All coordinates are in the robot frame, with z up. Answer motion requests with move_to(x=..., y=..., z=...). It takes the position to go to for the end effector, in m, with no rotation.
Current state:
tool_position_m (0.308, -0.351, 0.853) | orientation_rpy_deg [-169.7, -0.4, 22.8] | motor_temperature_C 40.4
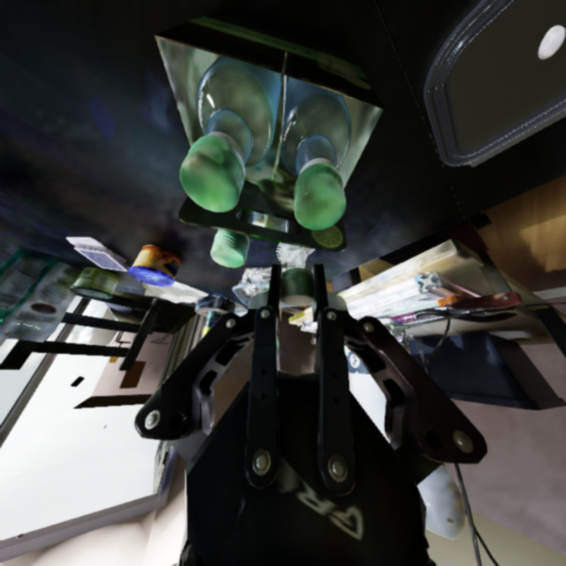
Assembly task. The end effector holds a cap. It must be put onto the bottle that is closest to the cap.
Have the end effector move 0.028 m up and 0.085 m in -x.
move_to(x=0.223, y=-0.351, z=0.881)

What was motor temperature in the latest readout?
40.4 C
